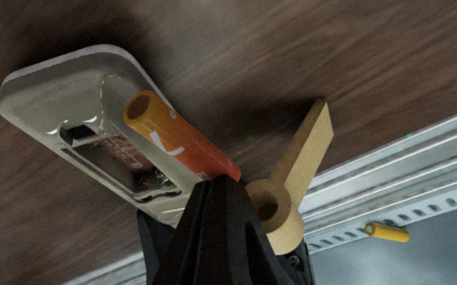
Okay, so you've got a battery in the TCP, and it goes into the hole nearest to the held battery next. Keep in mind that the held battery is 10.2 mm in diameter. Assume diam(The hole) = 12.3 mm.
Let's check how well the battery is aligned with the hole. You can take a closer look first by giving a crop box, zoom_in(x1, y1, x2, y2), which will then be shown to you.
zoom_in(140, 115, 310, 285)
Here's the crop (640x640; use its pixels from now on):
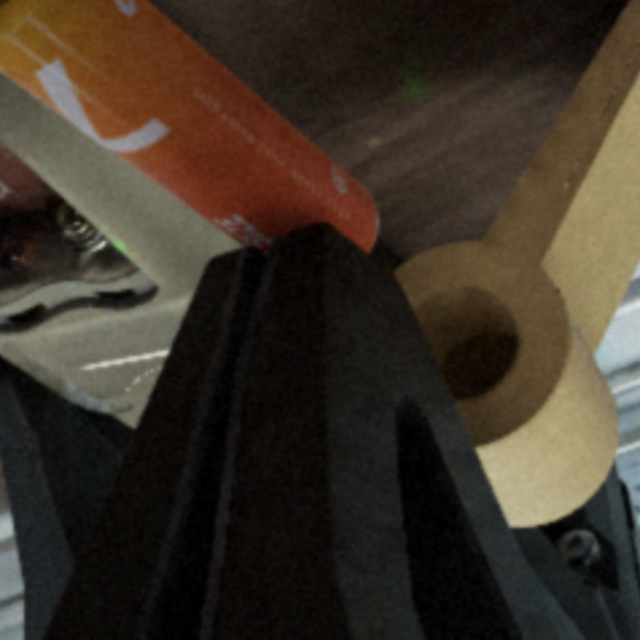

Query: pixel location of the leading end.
(337, 241)

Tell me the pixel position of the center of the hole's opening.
(459, 342)

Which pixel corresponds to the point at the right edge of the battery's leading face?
(386, 228)

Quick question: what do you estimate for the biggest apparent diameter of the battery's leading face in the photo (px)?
113

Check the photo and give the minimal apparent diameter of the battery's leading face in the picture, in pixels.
85

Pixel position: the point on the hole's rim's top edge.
(456, 286)

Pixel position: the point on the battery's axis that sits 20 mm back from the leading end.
(205, 137)

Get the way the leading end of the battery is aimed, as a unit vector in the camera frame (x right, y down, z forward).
[0.51, 0.47, 0.72]

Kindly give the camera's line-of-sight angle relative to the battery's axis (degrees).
40

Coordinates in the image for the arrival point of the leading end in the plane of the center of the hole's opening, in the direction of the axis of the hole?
(424, 352)

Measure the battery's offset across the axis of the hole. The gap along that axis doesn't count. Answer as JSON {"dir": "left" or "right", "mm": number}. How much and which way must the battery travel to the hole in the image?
{"dir": "right", "mm": 3.7}

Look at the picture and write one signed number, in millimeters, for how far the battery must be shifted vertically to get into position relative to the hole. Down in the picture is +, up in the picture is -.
-0.6 mm

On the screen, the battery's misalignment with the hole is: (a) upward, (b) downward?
(b) downward

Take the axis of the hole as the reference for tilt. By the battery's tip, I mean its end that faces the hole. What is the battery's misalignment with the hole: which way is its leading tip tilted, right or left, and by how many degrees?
Right, 12 degrees

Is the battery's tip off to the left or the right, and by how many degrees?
The right, 12°
